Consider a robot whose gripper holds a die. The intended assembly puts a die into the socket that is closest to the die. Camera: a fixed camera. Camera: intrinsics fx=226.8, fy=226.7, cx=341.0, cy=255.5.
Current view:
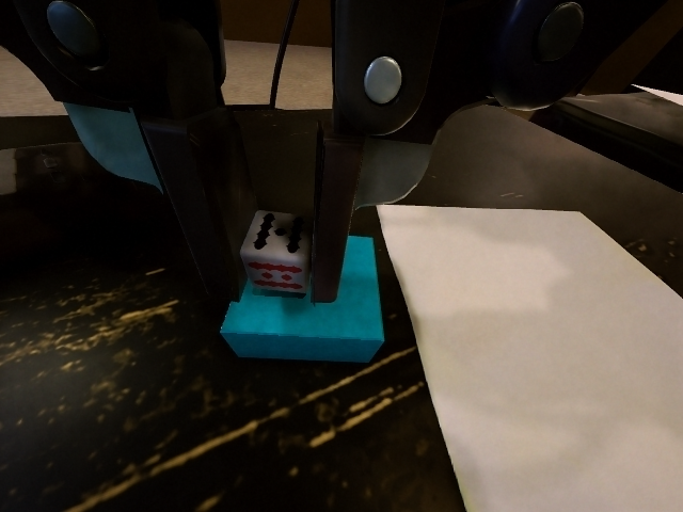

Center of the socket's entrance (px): [282, 274]
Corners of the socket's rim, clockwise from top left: [263, 254], [310, 257], [305, 298], [250, 295]
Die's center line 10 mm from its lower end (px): [283, 247]
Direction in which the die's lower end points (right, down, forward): [-0.13, 0.64, 0.76]
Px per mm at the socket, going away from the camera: 2.3
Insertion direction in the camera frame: [-0.12, 0.64, 0.76]
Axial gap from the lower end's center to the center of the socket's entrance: 12.1 mm
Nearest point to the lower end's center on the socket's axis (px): [279, 253]
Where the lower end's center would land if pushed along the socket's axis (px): [287, 290]
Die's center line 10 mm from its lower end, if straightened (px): [282, 247]
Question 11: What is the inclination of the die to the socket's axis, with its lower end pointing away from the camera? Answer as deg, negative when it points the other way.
0
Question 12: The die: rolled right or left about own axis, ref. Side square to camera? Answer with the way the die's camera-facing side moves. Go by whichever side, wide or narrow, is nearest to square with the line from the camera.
Left
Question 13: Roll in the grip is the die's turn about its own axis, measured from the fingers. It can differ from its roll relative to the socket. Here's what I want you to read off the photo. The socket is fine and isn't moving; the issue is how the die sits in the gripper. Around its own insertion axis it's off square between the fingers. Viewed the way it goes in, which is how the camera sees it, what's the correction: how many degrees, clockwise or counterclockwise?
3 degrees counterclockwise
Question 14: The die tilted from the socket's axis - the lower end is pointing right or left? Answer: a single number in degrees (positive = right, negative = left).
0
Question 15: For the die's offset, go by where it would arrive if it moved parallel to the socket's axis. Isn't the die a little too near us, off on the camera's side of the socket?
Yes
